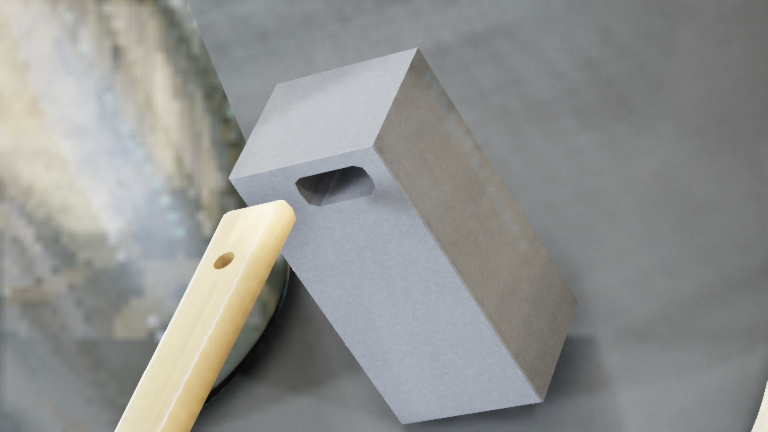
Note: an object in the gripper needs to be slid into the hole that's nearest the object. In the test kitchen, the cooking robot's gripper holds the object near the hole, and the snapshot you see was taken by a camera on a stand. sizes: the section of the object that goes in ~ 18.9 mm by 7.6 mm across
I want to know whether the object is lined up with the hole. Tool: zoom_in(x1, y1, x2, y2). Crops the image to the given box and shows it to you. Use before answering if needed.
zoom_in(70, 20, 470, 420)
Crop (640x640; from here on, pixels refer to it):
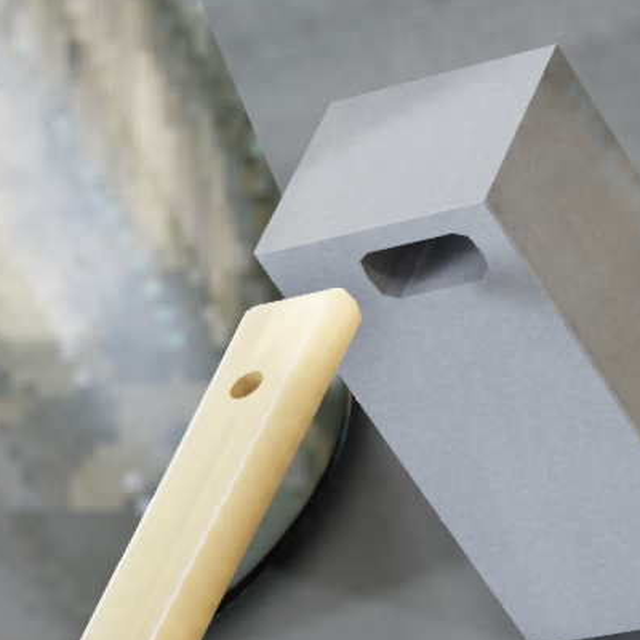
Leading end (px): (307, 308)
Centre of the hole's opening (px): (425, 266)
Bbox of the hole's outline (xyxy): [362, 234, 488, 297]
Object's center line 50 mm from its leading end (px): (182, 551)
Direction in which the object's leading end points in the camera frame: [0.31, -0.67, 0.68]
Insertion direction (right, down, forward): [0.30, -0.67, 0.68]
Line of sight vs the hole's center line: 47°
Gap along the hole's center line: 14.0 mm
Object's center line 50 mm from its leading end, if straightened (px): (186, 553)
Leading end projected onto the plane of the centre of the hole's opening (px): (338, 245)
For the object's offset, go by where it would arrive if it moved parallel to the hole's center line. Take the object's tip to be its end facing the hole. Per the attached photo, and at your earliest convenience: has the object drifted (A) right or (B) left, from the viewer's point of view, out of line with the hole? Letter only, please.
B
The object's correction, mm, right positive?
12.9 mm
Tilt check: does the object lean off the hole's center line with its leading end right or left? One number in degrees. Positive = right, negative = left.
+1
